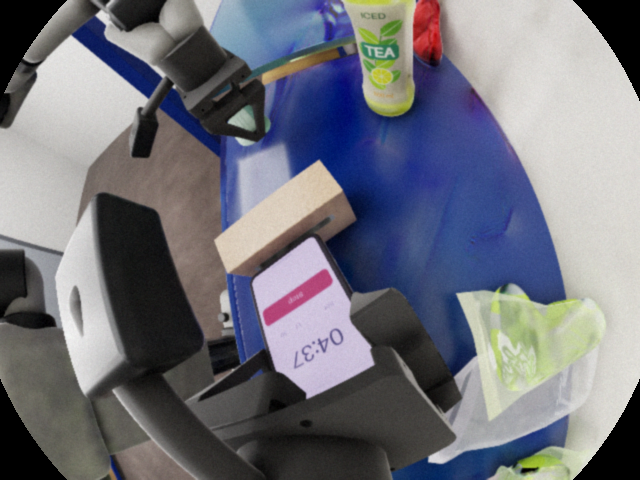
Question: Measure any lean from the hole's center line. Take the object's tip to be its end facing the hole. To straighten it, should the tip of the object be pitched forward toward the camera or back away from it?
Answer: The tip should be pitched forward toward the camera.
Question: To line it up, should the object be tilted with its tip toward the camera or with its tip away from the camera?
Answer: Tilt it 24° with its tip toward the camera.
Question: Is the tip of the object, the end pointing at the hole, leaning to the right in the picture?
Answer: Yes
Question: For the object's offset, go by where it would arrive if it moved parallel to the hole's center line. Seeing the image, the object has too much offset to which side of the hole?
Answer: The left
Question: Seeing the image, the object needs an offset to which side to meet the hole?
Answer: The right
